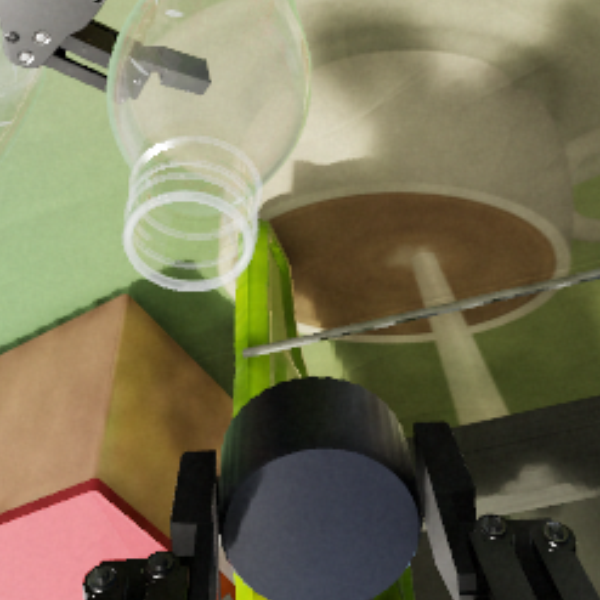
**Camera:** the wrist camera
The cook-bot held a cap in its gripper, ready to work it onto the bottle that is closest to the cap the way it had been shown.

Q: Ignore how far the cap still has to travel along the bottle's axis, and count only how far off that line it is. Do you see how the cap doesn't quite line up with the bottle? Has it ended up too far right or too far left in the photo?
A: It's ended up too far right.
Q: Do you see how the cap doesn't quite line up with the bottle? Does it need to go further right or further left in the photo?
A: It needs to go further left.
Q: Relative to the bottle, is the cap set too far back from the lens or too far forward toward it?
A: Too far back from the lens, 15.9 mm.
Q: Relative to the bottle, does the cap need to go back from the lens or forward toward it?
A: Forward toward the lens, 15.9 mm.
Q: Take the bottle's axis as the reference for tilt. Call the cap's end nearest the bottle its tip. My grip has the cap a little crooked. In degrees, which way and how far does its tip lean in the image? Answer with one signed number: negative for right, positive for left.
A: 2°
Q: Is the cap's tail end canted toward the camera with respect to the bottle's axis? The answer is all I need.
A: yes
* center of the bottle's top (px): [188, 246]
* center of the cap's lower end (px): [313, 457]
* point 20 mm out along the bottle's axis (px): [180, 312]
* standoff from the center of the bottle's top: 42.4 mm
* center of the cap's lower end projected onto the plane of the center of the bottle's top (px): [307, 296]
